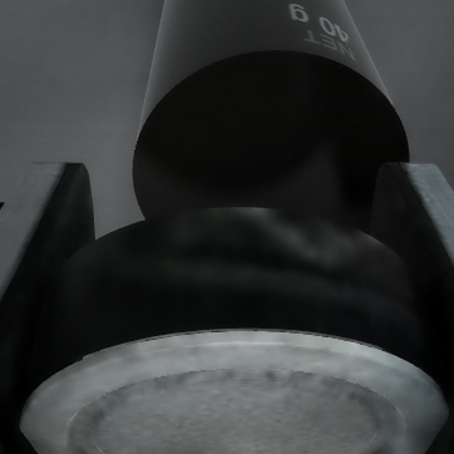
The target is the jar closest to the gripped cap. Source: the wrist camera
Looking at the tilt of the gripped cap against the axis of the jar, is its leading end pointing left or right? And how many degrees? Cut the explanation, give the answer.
1° right
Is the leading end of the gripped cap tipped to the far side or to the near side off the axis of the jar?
near side
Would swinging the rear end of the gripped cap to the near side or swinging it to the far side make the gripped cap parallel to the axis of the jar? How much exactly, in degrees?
13° to the near side
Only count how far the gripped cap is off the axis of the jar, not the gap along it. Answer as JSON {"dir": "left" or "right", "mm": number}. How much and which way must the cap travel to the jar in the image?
{"dir": "right", "mm": 6}
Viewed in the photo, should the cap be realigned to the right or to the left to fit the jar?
Right
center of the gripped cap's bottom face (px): (233,326)
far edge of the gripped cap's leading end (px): (244,403)
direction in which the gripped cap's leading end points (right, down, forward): [-0.03, -0.76, 0.65]
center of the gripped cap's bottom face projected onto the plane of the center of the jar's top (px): (229,180)
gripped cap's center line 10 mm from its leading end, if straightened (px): (235,404)
